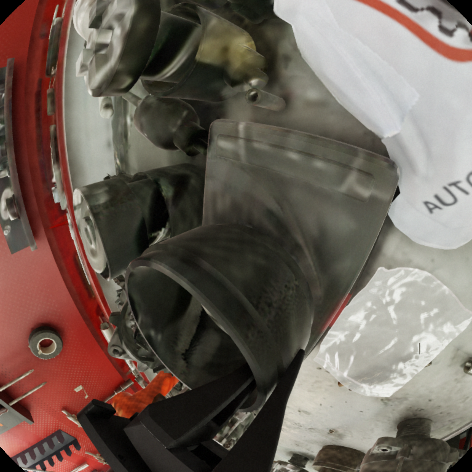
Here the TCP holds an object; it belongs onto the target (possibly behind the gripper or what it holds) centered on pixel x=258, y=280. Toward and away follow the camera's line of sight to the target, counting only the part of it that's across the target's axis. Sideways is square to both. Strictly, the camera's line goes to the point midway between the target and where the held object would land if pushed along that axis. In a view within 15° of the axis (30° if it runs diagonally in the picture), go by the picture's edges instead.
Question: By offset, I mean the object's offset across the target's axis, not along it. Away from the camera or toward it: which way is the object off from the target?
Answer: away
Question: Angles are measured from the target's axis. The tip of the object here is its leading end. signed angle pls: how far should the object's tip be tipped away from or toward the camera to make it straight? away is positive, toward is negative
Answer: -3°
